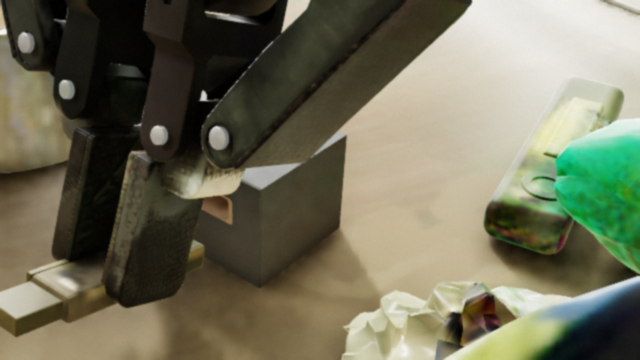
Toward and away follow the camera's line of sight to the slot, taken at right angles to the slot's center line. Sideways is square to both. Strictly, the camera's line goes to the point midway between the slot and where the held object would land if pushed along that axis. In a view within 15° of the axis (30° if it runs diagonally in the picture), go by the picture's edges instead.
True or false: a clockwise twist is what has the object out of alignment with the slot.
False
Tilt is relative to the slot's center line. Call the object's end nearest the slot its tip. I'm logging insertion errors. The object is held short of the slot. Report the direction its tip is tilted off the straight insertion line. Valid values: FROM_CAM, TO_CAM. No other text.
FROM_CAM
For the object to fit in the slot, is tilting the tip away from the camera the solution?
No
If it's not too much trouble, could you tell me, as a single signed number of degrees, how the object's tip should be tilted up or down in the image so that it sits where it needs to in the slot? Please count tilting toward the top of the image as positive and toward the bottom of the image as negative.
+10°
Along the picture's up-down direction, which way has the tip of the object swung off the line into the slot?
Downward
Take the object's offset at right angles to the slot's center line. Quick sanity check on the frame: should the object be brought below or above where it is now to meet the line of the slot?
Above
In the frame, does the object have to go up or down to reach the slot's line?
It has to go up in the frame.
